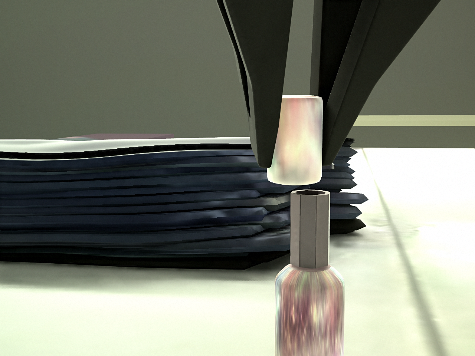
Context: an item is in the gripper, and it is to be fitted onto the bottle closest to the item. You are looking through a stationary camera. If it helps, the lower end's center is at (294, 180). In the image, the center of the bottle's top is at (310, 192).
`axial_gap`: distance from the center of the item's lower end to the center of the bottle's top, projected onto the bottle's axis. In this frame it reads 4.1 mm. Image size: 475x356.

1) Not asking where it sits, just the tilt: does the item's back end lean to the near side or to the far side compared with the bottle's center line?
near side
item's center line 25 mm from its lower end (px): (294, 99)
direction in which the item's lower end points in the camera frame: [0.01, 0.98, 0.19]
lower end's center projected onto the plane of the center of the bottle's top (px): (294, 193)
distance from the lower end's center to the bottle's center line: 6 mm
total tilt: 3.4°
